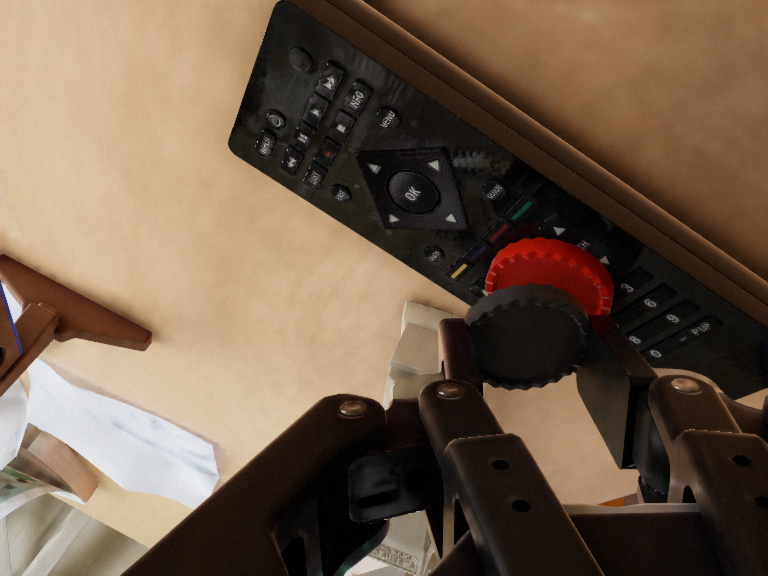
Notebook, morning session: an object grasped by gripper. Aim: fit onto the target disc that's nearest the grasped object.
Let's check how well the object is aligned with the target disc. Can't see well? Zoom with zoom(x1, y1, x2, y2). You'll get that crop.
zoom(380, 190, 650, 460)
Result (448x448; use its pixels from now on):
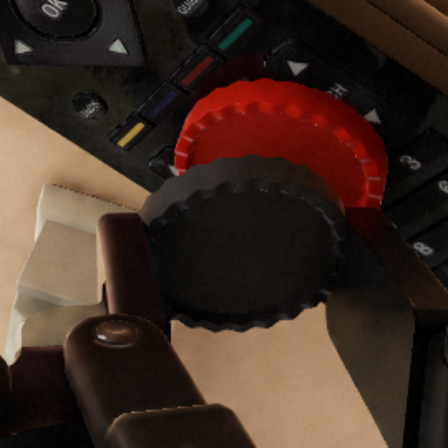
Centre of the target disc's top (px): (274,180)
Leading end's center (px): (235,233)
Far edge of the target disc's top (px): (255,241)
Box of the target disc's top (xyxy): [173, 104, 381, 248]
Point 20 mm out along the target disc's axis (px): (246,277)
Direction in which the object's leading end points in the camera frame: [0.01, -0.65, 0.76]
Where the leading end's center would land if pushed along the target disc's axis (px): (251,179)
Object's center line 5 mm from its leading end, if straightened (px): (228,257)
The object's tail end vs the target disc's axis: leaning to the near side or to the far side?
Near side
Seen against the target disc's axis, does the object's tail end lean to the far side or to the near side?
Near side
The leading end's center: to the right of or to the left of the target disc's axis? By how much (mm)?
Left, 3 mm
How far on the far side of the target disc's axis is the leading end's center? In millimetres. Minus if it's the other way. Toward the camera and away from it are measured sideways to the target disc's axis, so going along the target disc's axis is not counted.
1
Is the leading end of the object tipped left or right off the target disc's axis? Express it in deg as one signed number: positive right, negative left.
-20
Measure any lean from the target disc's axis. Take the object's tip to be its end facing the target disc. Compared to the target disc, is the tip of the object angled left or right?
Left.
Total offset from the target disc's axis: 4 mm
